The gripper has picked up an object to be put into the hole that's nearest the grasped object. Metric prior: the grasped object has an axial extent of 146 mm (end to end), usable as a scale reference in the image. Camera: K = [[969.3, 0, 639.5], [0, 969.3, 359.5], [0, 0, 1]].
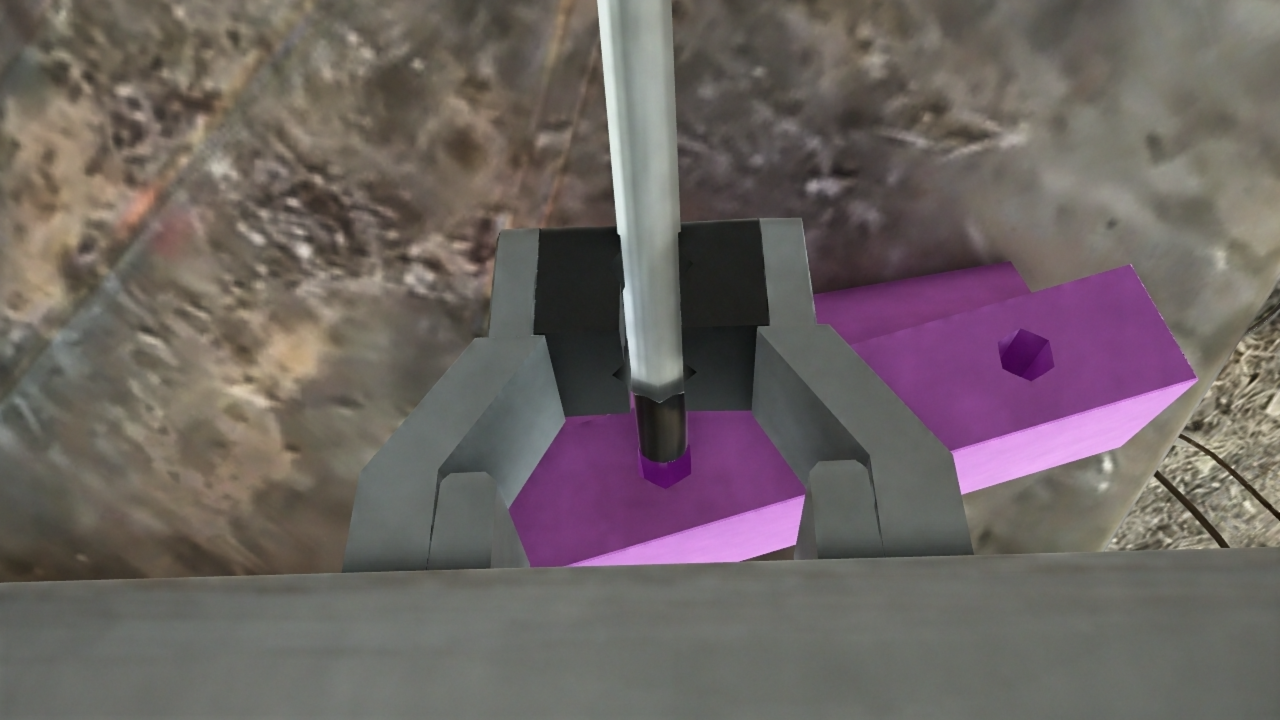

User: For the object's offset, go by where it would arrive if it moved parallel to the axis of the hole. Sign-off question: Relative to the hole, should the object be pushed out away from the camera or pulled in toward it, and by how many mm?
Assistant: Out away from the camera, 7.6 mm

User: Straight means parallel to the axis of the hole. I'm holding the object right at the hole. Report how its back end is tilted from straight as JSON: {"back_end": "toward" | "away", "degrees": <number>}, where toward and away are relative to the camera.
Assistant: {"back_end": "away", "degrees": 27}

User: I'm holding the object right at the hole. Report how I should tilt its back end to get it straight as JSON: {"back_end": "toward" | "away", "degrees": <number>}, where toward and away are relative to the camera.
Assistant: {"back_end": "toward", "degrees": 27}
